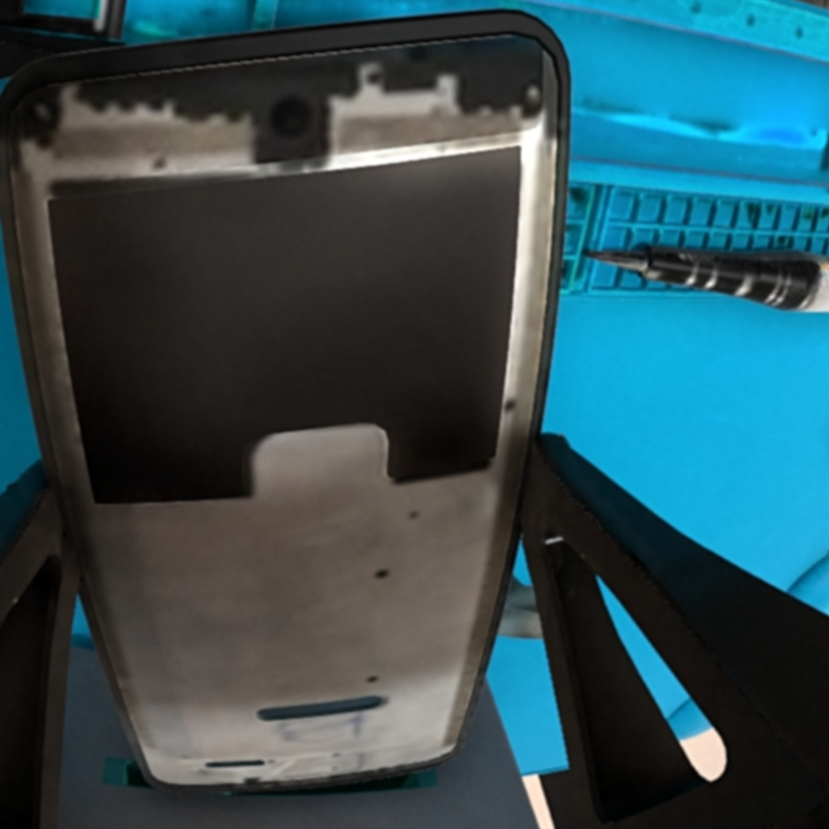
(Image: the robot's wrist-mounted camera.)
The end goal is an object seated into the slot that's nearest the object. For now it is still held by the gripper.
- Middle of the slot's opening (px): x=273, y=782
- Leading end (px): x=304, y=777
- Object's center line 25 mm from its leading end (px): x=301, y=735
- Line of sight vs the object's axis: 24.6°
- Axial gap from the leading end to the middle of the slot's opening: 9.7 mm
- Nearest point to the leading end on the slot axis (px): x=278, y=769
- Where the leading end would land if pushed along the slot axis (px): x=299, y=790
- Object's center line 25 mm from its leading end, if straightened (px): x=320, y=736

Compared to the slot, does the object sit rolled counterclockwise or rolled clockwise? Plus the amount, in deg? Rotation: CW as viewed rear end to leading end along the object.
1.7° counterclockwise

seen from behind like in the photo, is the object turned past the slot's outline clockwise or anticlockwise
anticlockwise

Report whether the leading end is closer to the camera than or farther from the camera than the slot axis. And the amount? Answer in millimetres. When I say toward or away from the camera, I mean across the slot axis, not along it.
0.5 mm closer

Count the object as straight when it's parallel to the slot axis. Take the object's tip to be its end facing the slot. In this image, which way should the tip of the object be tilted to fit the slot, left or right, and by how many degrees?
Left, 9.1 degrees
